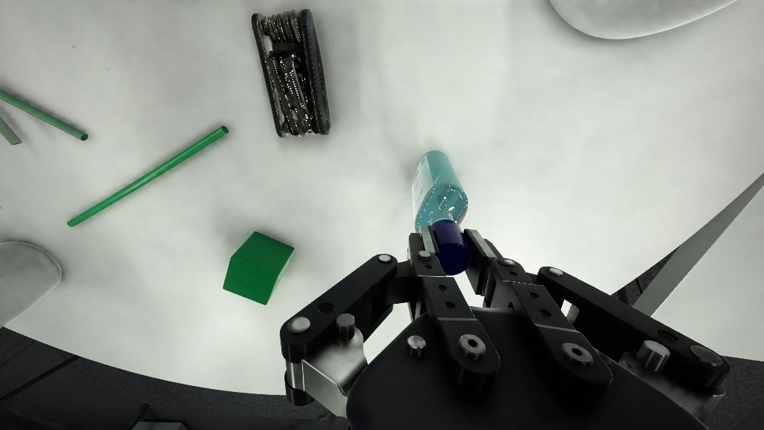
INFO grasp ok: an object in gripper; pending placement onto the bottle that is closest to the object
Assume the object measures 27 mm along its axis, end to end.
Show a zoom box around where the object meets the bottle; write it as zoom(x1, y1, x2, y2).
zoom(390, 180, 490, 280)
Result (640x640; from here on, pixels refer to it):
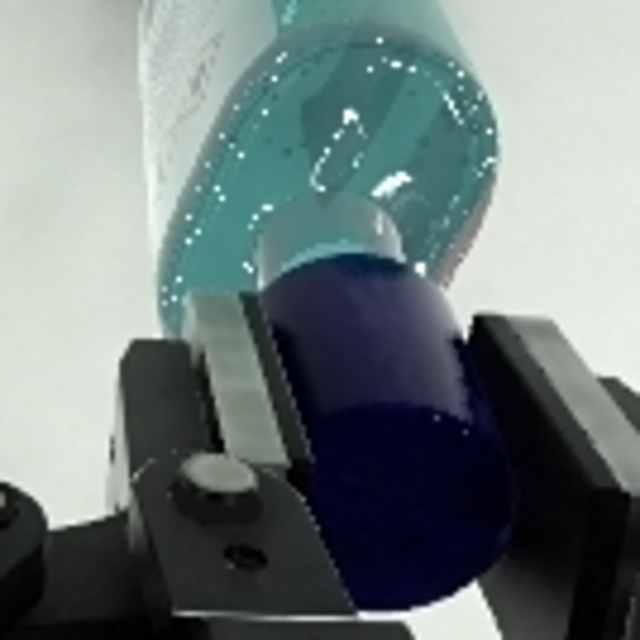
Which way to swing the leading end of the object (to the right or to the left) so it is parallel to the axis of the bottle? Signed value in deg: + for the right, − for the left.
0
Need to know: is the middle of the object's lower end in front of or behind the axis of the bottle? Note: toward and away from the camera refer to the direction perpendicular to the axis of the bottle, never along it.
behind
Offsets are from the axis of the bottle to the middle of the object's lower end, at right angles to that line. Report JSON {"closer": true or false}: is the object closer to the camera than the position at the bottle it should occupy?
{"closer": false}
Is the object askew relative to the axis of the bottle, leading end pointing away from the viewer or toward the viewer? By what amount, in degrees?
0 degrees
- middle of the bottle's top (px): [325, 255]
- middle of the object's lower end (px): [346, 346]
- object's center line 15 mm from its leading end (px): [365, 435]
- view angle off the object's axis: 34 degrees
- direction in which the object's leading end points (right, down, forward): [0.08, -0.49, 0.87]
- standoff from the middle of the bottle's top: 1.51 cm
